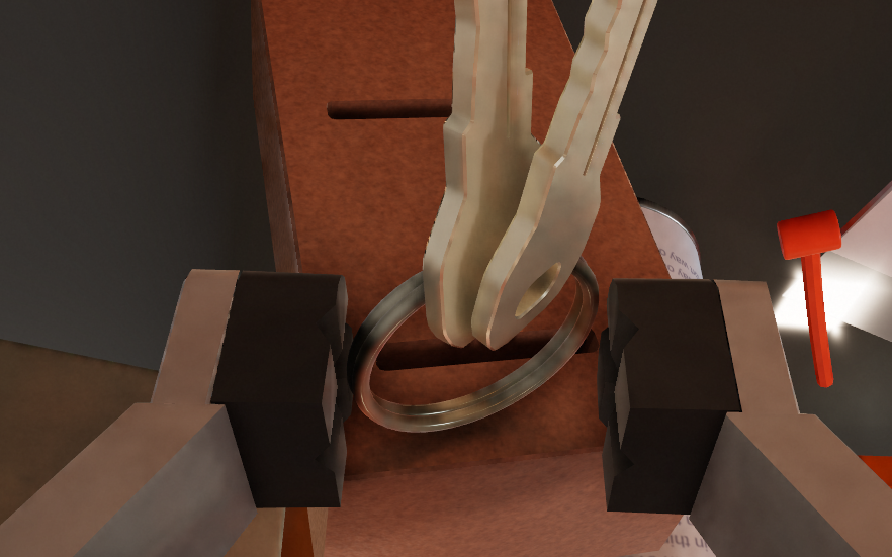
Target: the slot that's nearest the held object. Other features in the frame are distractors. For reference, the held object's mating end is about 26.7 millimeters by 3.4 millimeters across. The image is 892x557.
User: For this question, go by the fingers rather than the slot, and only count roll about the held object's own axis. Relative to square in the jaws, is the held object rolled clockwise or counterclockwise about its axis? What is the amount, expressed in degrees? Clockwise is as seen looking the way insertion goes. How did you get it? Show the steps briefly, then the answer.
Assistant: Across its leading end, its midline runs from [417, 430] to [518, 395]
Square in the fingers, that would run from [413, 410] to [524, 415]
So it's rolled about 25° counterclockwise
Answer: 25° counterclockwise
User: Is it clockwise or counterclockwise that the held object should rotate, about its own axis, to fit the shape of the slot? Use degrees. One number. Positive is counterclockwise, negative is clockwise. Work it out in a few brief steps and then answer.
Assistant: Across its leading end, its midline runs from [417, 430] to [518, 395]
Matched to the slot, that would run from [414, 421] to [522, 404]
So it's rolled about 12° counterclockwise
Answer: -12
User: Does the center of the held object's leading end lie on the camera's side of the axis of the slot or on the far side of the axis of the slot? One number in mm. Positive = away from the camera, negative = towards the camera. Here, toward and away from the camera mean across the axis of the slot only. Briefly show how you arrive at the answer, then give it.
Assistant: Leading end at [468, 412], slot at [489, 347]
Gap along the axis ≈ 2.0 mm
Pushed straight in, it lands at [466, 422]
Its miss has a component of 78.0 px towards the camera
Scale that way ≈ 7.05 px/mm
Offset = 78.0 / 7.05 = 11.1 mm
Answer: -11.1
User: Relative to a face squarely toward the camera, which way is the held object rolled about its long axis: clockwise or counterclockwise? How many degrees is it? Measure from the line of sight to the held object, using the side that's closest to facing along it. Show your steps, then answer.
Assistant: Across its leading end, its midline runs from [417, 430] to [518, 395]
Square to the camera, that would run from [413, 407] to [524, 418]
So it's rolled about 29° counterclockwise
Answer: 29° counterclockwise
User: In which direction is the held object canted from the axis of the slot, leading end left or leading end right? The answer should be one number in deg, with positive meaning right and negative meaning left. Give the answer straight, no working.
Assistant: 6
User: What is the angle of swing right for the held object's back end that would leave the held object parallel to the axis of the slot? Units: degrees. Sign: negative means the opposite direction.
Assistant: 6
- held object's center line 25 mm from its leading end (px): [483, 261]
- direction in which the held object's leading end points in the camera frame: [-0.06, 0.62, 0.78]
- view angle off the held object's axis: 33°
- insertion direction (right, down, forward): [-0.16, 0.61, 0.77]
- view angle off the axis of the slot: 38°
